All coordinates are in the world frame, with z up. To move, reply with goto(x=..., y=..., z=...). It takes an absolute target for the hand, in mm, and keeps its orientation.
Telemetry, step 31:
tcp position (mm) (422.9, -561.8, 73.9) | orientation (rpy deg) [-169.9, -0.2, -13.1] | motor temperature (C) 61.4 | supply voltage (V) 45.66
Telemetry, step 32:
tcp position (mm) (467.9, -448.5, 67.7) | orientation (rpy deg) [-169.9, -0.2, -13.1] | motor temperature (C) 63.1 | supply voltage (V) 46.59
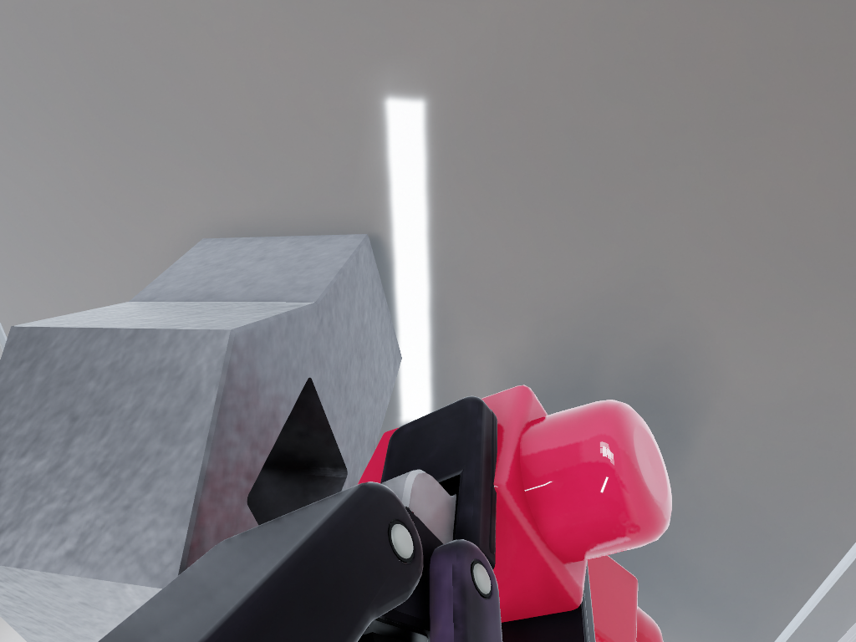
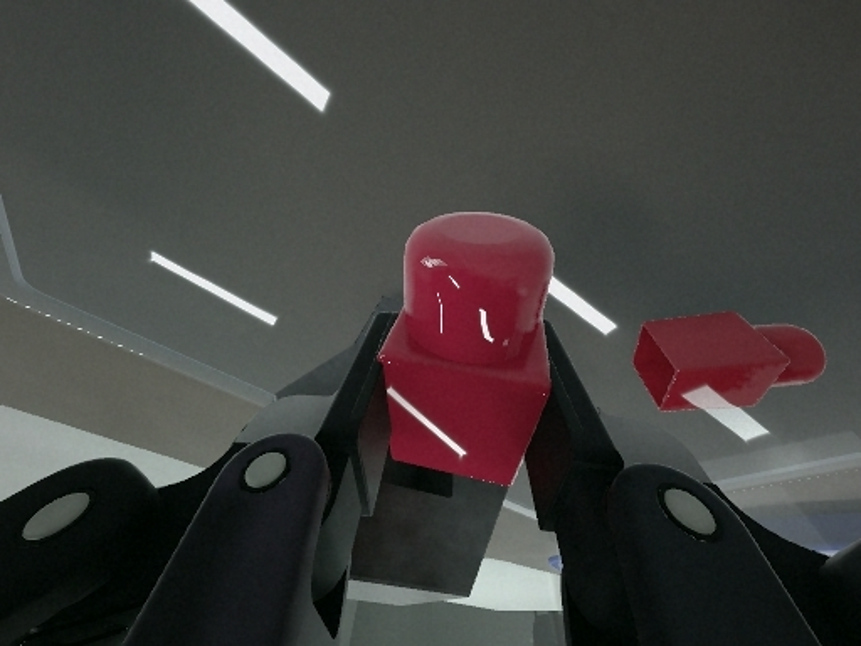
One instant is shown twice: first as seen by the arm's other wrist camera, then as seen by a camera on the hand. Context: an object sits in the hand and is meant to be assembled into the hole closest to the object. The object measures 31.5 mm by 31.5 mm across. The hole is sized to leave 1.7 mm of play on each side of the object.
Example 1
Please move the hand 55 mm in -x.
goto(x=412.9, y=-448.5, z=67.7)

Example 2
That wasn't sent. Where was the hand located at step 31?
(422.9, -561.8, 73.9)
